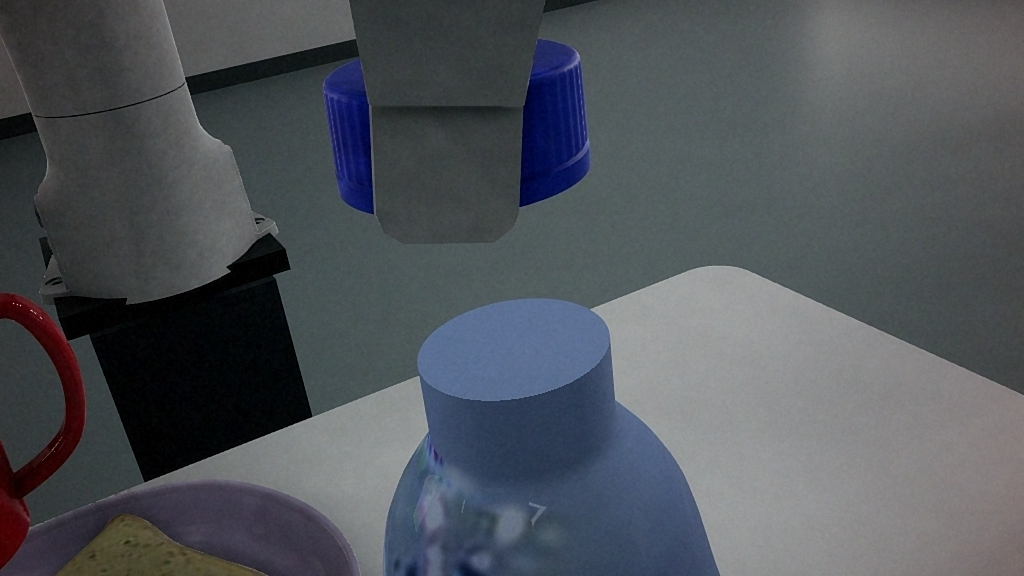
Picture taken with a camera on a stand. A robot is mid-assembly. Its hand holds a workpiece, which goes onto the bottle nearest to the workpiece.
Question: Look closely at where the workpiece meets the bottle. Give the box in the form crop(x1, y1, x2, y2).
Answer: crop(320, 10, 760, 450)
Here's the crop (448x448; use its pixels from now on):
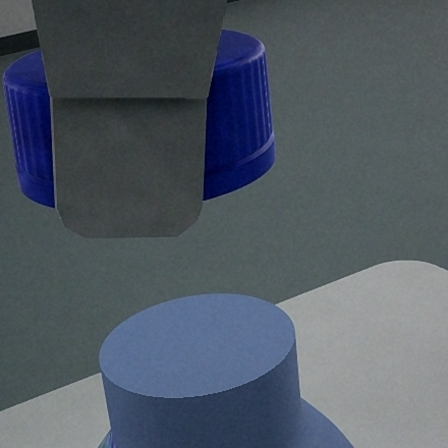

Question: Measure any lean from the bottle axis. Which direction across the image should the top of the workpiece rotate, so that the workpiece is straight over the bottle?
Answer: Left

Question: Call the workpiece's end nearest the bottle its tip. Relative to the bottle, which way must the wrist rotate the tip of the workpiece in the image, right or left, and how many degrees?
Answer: Right, 2 degrees

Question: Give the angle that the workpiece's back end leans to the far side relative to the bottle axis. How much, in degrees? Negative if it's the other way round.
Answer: 1

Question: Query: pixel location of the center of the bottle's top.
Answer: x=197, y=340

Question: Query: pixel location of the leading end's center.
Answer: x=147, y=166

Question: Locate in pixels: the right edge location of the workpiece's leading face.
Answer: x=275, y=152

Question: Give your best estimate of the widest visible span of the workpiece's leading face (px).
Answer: 258

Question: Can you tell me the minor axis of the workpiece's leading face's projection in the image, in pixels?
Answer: 80

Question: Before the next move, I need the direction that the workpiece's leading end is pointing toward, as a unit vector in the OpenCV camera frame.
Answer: [0.09, 0.90, 0.43]

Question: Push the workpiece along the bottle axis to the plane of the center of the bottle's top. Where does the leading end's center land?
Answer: x=175, y=343

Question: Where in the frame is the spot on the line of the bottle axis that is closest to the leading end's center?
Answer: x=171, y=163

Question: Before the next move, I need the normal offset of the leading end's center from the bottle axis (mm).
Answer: 4
